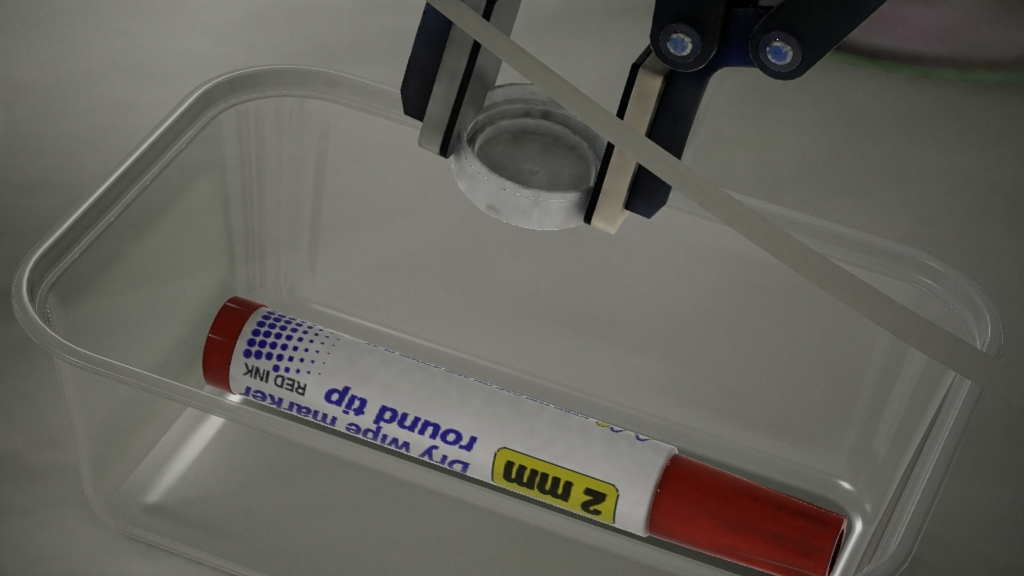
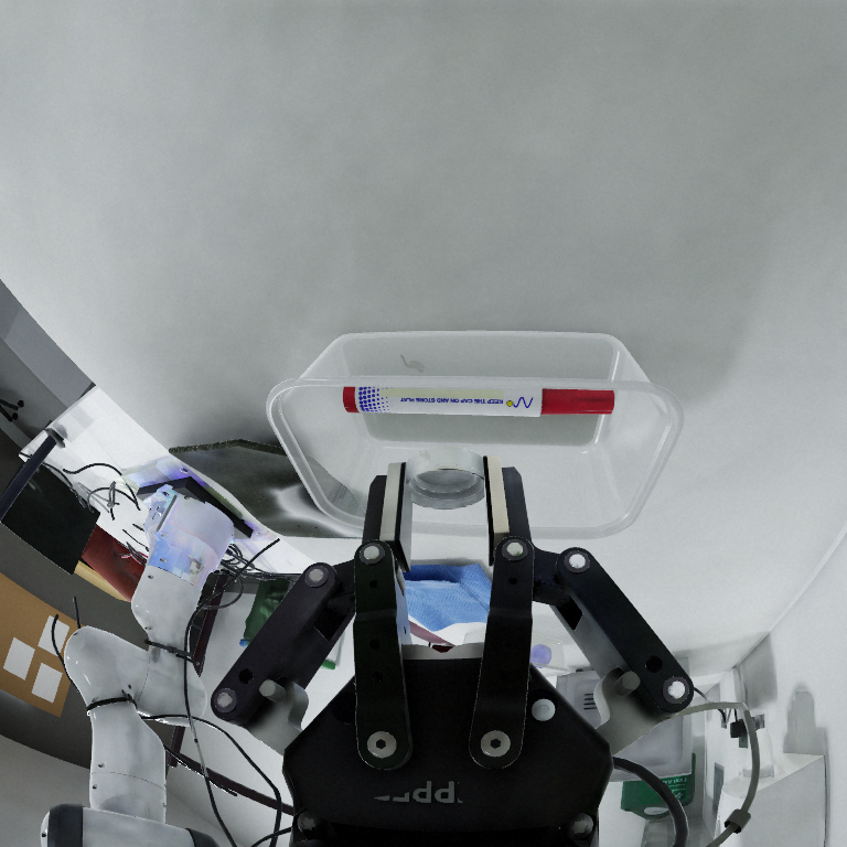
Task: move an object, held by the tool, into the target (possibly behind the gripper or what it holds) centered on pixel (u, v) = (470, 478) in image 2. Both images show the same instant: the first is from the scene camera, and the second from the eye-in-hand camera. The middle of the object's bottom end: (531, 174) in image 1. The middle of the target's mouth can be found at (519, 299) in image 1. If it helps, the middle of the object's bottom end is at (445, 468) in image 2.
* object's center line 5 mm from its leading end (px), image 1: (536, 155)
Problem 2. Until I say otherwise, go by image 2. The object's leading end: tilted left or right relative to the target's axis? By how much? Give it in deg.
8° left
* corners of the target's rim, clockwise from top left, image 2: (256, 388), (691, 393), (621, 537), (331, 524)
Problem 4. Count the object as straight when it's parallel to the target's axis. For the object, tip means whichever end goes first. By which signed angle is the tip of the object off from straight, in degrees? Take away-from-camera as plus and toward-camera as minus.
-5°
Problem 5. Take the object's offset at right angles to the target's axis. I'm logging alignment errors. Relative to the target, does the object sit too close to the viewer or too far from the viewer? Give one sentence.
It sits too close to the viewer.
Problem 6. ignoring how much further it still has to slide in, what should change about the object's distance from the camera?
make it farther
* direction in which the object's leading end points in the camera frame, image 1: [-0.19, 0.71, 0.68]
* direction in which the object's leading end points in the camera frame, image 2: [0.01, -0.79, 0.61]
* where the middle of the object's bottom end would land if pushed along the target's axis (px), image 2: (448, 444)
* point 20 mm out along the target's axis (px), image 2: (467, 517)
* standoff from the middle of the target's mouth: 12.0 mm
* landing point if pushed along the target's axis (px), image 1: (524, 225)
